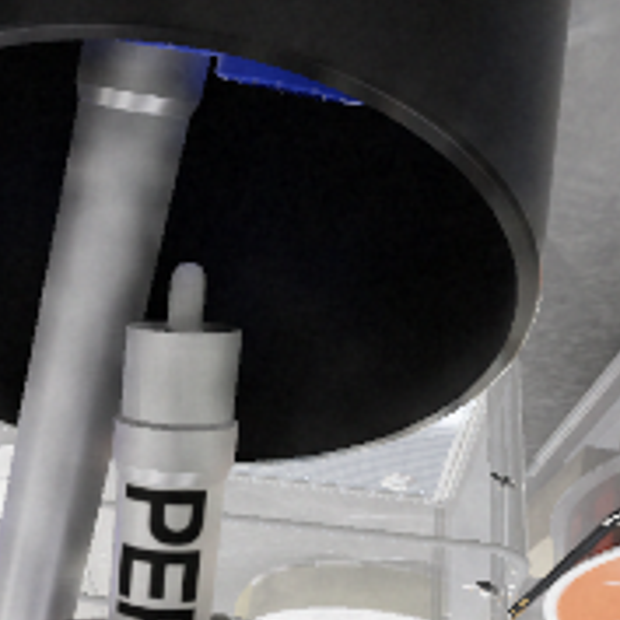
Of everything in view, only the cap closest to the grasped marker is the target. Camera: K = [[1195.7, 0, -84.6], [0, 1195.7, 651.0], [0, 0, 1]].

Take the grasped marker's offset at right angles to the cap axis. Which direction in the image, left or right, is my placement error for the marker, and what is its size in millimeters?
Left, 5.5 mm
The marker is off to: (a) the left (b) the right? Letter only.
a
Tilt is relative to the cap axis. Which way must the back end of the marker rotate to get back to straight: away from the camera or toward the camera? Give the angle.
Away from the camera, 2.4°
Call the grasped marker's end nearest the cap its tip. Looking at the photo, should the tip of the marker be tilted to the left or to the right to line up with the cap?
To the right.
